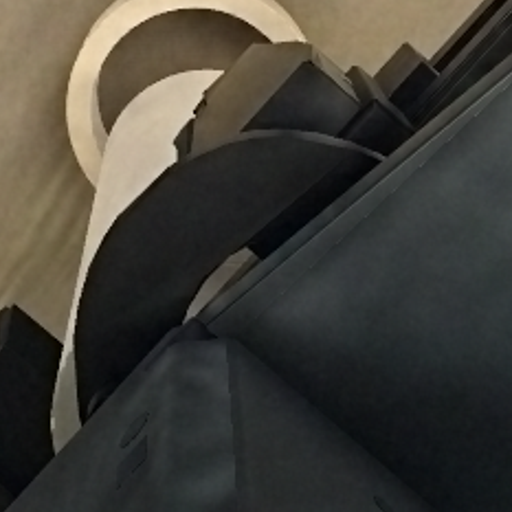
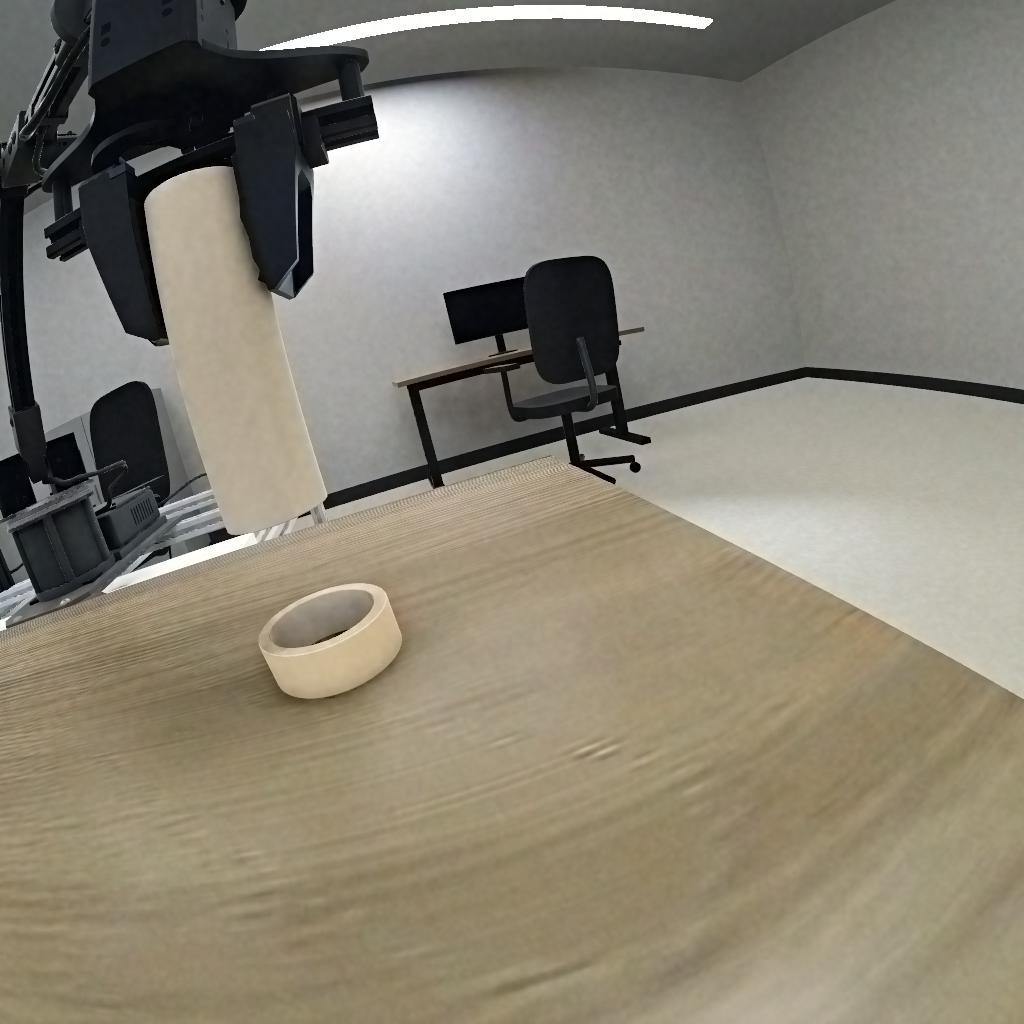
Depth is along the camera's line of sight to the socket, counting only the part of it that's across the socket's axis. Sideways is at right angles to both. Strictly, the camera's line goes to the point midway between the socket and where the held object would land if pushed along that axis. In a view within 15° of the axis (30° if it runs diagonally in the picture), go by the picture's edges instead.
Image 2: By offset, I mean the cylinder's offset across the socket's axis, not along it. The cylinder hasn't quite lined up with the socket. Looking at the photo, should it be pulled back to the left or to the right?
It should be pulled back to the right.

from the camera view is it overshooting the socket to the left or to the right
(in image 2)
to the left

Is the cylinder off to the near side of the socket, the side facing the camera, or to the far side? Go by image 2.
near

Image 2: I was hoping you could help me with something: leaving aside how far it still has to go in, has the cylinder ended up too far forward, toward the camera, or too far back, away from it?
forward

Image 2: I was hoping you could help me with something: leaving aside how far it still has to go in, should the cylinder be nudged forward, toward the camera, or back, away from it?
back
